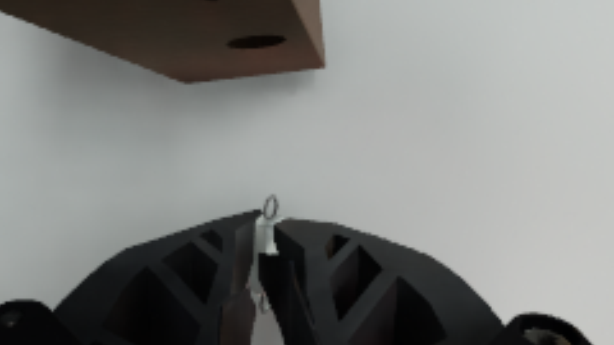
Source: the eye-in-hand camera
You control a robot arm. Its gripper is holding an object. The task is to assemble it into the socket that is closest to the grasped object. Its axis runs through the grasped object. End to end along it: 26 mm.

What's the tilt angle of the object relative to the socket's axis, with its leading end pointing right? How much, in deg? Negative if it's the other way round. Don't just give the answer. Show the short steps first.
Leading end at (271, 193)
20 mm back along its center line: (267, 285)
If it were straight, that would be at (279, 292)
The difference has a component of 11.9 px left
At about 4.82 px/mm, that's 11.9 / 4.82 = 2.5 mm
Its tail end leans asin(2.5 / 20) = 7° that way, so its leading end points right
Answer: 7
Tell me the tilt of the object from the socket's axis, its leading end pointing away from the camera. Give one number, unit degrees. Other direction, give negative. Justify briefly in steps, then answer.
If it were straight, the object would be seen about 93° from end-on
It's seen about 106° from end-on
Its tail end leans 106 - 93 = 13° away from the camera, so its leading end points toward the camera
Answer: -13
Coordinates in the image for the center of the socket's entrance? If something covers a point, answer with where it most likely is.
(256, 42)
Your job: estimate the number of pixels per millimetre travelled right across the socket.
5.1
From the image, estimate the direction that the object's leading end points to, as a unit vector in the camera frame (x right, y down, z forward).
[0.04, -0.99, -0.16]
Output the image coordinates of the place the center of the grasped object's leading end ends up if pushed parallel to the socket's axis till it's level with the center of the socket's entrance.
(258, 49)
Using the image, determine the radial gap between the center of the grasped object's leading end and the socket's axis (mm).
7.4 mm
